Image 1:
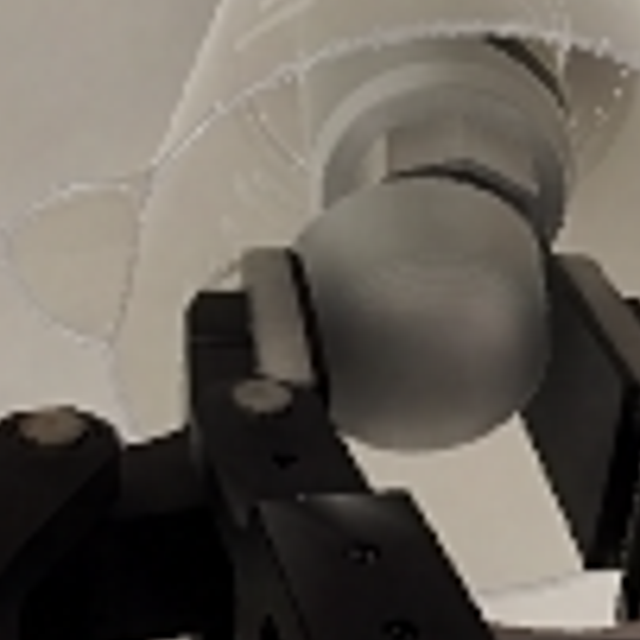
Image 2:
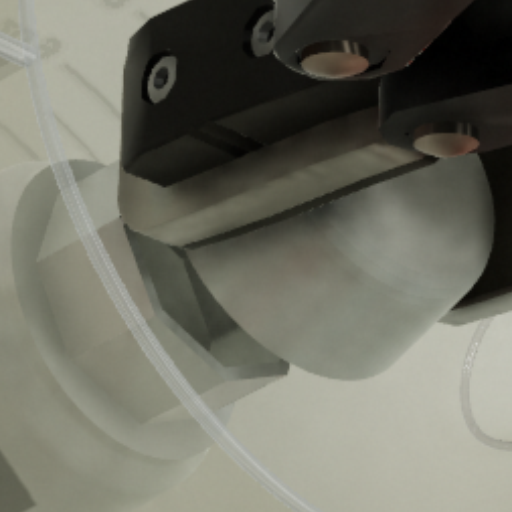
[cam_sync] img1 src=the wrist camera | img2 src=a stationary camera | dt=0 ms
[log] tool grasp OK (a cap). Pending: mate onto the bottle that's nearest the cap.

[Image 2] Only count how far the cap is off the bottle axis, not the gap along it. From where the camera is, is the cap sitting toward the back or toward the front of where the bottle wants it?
back
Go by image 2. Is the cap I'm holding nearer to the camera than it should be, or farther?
It's farther than it should be.
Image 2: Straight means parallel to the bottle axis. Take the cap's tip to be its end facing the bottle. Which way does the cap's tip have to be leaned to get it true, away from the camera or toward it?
Toward
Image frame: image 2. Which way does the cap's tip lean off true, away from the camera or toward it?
Away
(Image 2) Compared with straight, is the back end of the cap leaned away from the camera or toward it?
Toward the camera
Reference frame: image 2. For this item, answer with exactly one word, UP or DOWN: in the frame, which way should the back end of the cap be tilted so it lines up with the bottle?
DOWN
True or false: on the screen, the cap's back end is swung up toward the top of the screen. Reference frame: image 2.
True
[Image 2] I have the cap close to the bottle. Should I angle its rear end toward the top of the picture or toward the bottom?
Bottom
